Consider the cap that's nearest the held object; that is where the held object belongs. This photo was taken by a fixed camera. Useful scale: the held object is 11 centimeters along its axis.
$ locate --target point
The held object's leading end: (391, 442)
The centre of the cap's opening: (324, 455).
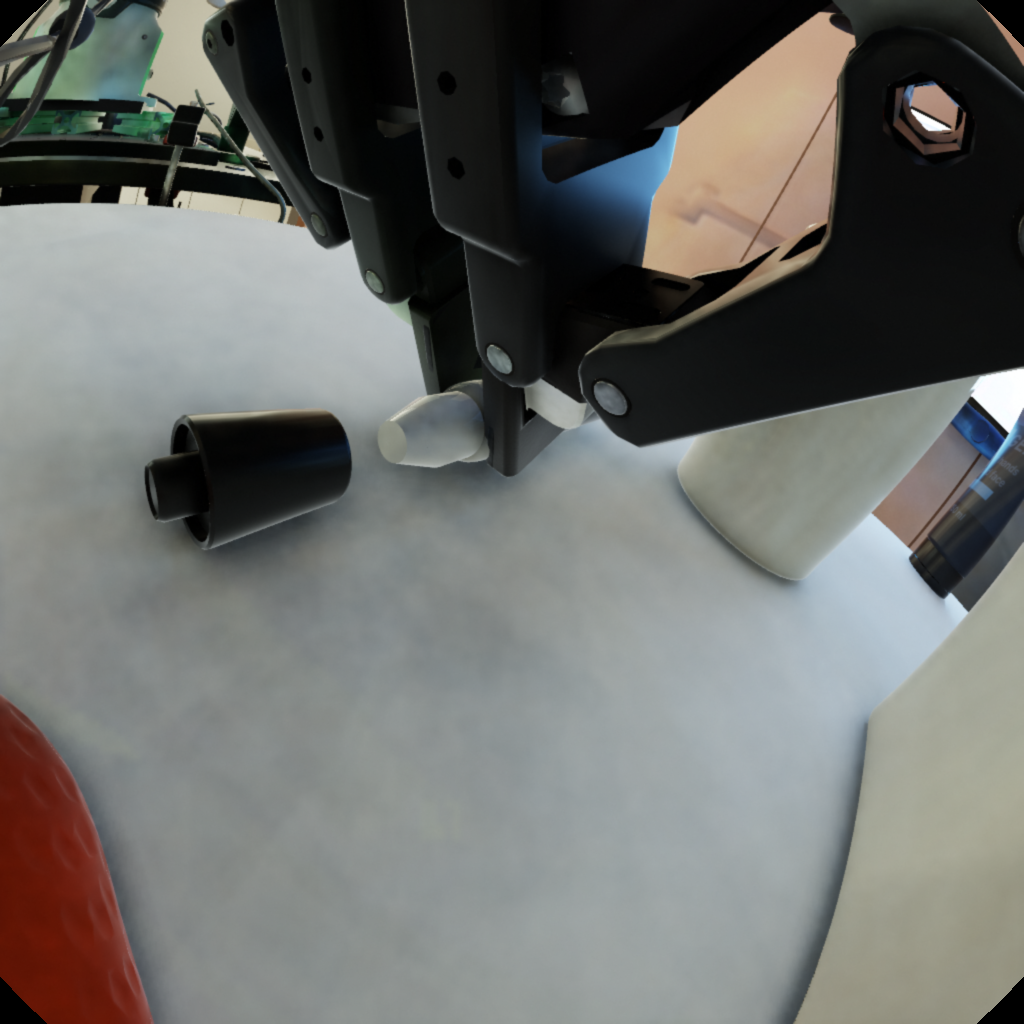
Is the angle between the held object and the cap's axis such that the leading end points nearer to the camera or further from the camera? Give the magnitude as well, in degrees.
0 degrees

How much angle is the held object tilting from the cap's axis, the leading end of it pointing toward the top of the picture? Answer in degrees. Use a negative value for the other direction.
-5
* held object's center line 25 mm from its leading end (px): (475, 420)
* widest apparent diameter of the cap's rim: 89 px
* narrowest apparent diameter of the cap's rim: 47 px
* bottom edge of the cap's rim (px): (332, 499)
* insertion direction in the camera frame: [-0.57, 0.23, -0.79]
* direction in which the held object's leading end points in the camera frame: [-0.55, 0.30, -0.78]
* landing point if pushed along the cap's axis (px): (325, 453)
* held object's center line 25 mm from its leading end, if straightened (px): (477, 428)
